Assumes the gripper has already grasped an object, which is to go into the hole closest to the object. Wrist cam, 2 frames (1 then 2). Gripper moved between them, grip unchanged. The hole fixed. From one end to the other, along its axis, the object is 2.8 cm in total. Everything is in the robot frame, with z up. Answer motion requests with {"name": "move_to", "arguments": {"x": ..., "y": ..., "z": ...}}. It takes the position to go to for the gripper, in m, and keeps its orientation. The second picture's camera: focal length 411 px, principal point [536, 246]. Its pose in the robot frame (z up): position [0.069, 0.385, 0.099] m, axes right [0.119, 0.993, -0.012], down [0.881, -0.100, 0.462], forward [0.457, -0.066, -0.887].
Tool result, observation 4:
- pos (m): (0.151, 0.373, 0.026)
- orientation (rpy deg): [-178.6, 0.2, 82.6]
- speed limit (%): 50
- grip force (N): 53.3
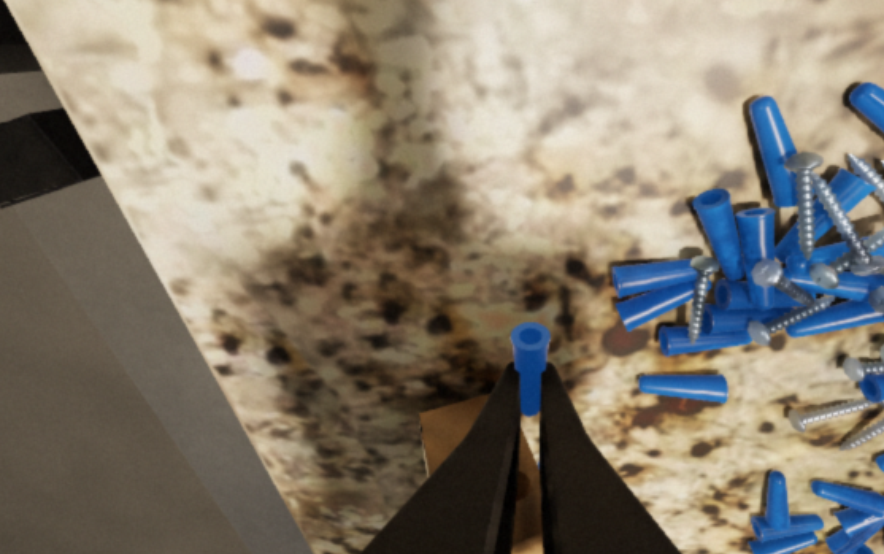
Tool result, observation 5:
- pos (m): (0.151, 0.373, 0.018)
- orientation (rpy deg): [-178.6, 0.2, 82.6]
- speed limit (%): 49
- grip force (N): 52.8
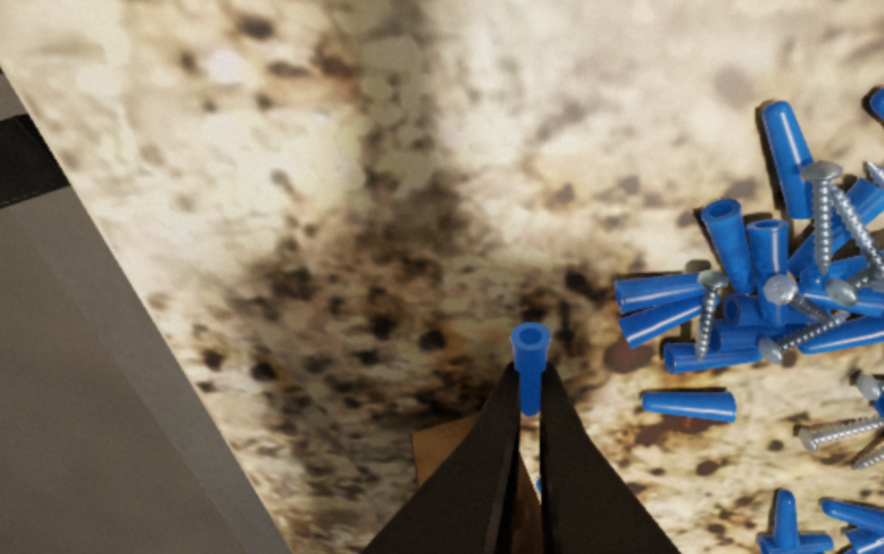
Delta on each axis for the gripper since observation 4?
(0.000, 0.000, -0.008)
